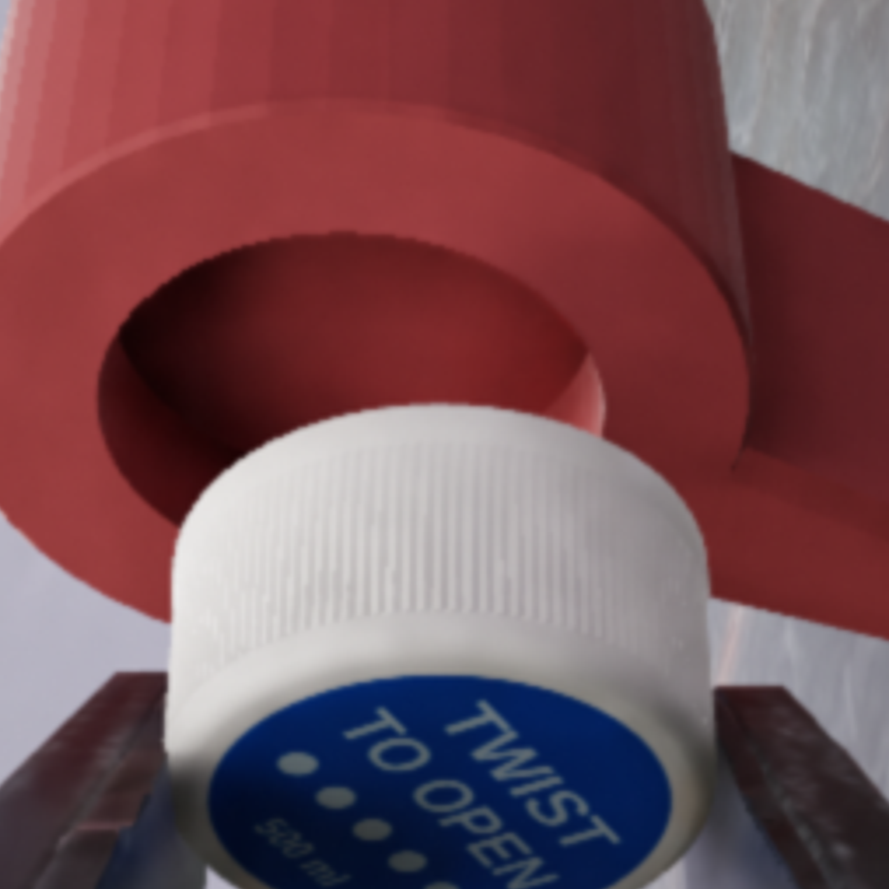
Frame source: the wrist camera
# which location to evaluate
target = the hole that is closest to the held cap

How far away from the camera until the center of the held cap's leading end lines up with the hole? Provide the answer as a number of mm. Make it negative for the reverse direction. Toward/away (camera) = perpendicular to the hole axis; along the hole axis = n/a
3.1
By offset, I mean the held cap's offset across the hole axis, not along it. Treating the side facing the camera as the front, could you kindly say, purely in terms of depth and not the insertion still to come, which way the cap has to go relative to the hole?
Toward the back
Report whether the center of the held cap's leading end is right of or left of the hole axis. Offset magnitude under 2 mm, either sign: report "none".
Right
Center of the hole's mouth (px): (351, 417)
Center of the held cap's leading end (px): (441, 579)
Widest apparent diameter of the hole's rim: 506 px
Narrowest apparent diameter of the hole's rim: 341 px
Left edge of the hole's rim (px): (97, 412)
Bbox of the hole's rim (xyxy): [97, 233, 603, 575]
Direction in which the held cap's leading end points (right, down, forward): [-0.01, -0.75, 0.66]
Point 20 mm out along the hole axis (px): (341, 674)
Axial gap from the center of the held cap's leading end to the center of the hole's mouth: 15.4 mm
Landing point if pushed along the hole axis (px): (441, 386)
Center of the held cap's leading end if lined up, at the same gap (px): (343, 610)
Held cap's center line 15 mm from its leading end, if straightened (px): (440, 797)
